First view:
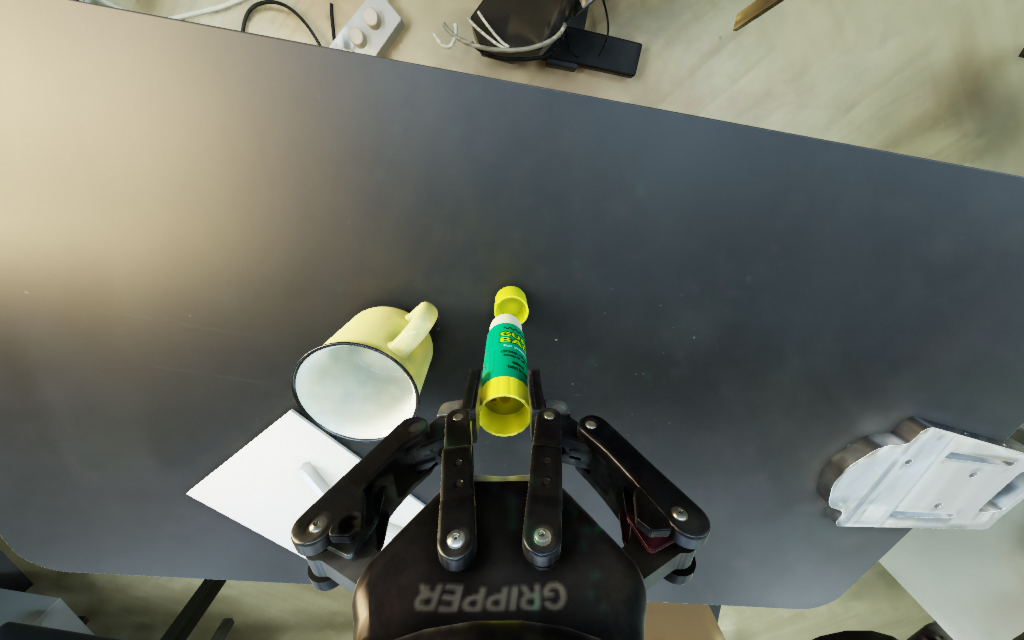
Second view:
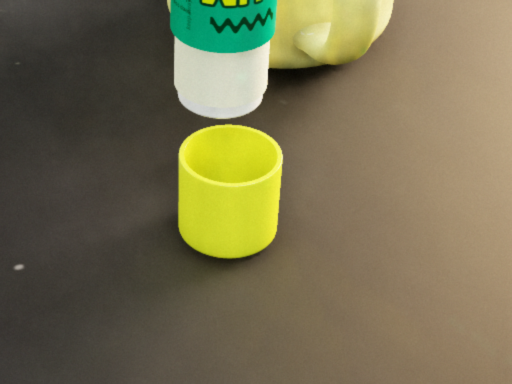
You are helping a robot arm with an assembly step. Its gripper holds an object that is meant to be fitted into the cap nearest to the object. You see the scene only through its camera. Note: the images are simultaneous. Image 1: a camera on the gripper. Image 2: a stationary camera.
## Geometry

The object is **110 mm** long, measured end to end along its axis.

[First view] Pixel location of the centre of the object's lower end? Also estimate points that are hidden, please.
x=505, y=326
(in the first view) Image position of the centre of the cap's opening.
x=511, y=311
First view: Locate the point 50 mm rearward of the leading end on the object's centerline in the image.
x=505, y=357
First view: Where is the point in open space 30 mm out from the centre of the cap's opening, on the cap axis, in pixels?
x=512, y=326
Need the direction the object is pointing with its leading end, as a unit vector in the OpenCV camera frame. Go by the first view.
[-0.01, -0.42, 0.91]
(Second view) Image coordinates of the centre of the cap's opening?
x=230, y=154
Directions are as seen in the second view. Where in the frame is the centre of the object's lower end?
x=220, y=96
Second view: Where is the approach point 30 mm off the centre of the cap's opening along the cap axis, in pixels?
x=234, y=68
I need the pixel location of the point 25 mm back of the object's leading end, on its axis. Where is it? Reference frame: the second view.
x=223, y=21
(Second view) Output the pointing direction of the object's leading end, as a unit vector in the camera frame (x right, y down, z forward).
[-0.05, 0.80, 0.60]
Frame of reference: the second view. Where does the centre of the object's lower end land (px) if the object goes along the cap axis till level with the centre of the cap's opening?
x=218, y=138
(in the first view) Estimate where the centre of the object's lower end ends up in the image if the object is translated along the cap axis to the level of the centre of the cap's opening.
x=505, y=319
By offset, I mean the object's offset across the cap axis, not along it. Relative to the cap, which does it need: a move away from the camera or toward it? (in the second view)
toward
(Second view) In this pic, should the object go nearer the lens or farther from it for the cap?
Nearer
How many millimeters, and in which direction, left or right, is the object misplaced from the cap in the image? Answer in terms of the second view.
3.8 mm, left
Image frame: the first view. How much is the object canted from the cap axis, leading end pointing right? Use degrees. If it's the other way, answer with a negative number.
1
